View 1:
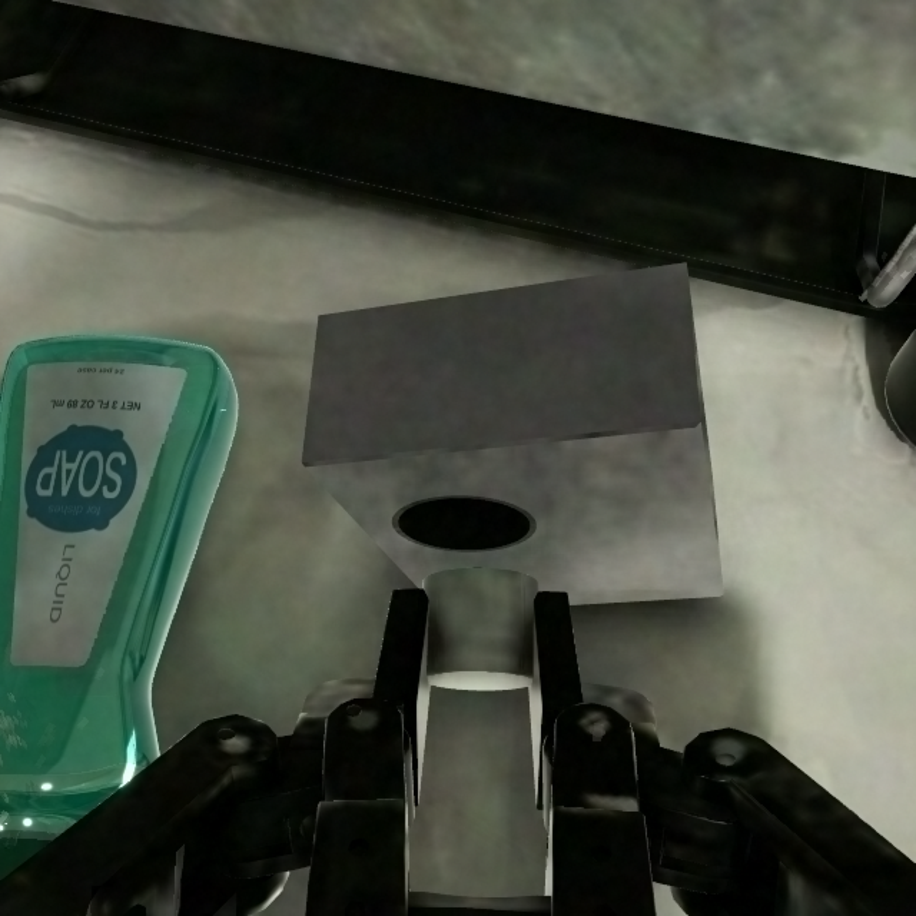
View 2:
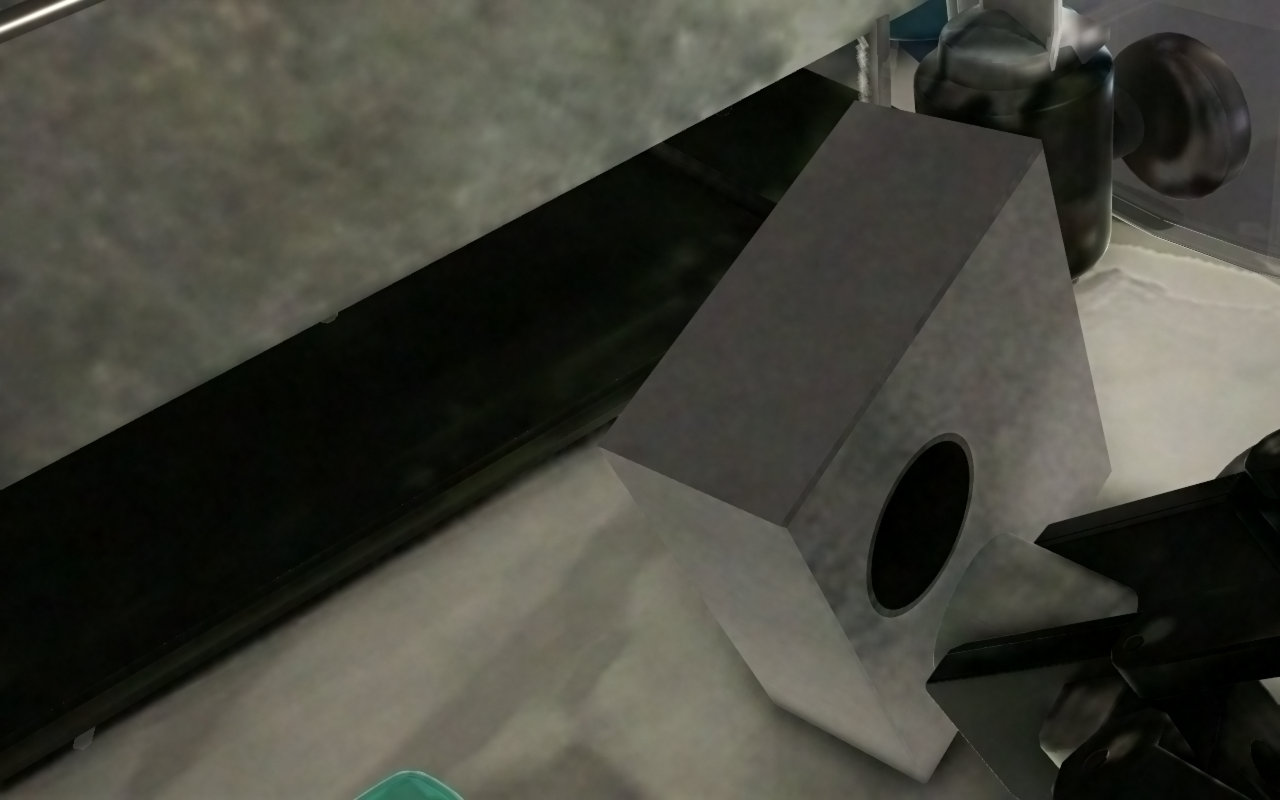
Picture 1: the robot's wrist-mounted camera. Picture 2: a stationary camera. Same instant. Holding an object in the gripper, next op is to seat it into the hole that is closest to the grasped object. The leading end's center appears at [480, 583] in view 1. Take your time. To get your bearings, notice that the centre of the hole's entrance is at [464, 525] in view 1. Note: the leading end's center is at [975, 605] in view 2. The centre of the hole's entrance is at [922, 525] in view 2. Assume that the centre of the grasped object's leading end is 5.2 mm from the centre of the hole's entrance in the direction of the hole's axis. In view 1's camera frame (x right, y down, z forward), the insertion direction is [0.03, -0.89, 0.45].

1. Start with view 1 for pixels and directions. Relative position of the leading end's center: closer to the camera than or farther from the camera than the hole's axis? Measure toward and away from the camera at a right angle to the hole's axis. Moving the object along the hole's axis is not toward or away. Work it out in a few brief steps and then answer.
View 1: leading end at [480, 583], hole at [464, 525]
View 2: leading end at [975, 605], hole at [922, 525]
Let g be the gap along the axis, d the offset away from view 1's camera, and s the offset to the right in view 1
s ≈ 3.4 mm
In view 1 it looks 11.1 mm out along the axis: 0.92 g + 0.39 d = 11.1
In view 2 it looks 7.6 mm across the axis (down is positive): 0.63 d - 0.78 s = 7.6
Solving: g = 5.2 mm, d = 16.3 mm
Answer: farther

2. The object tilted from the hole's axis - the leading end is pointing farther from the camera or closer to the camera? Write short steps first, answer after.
Leading end at [480, 583]
10 mm back along its center line: [479, 633]
If it were straight, that would be at [479, 632]
The difference has a component of 1.2 px farther from the camera
At about 1.52 px/mm, that's 1.2 / 1.52 = 0.8 mm
Its tail end leans asin(0.8 / 10) = 5° that way, so its leading end points closer to the camera
Answer: closer

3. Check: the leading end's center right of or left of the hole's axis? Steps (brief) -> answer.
Leading end at [480, 583], hole at [464, 525]
Gap along the axis ≈ 5.2 mm
Pushed straight in, it lands at [481, 558]
Its miss has a component of 17.8 px right
Scale that way ≈ 5.24 px/mm
Offset = 17.8 / 5.24 = 3.4 mm
Answer: right
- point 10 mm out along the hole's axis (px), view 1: [462, 577]
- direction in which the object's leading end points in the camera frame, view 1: [0.02, -0.92, 0.38]
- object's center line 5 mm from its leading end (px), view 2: [1007, 621]
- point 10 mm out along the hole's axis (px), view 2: [988, 553]
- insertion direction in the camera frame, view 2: [-0.74, -0.30, 0.60]
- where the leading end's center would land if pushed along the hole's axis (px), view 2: [942, 591]

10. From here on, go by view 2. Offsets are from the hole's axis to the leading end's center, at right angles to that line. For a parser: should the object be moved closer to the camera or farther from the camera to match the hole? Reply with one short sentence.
It should be moved closer to the camera.

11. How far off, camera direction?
15.0 mm too far from the camera.

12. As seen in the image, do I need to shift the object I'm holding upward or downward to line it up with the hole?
upward

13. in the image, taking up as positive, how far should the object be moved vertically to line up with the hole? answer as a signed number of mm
+7.2 mm

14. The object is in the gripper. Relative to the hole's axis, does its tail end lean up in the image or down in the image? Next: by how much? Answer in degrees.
down, 2 degrees
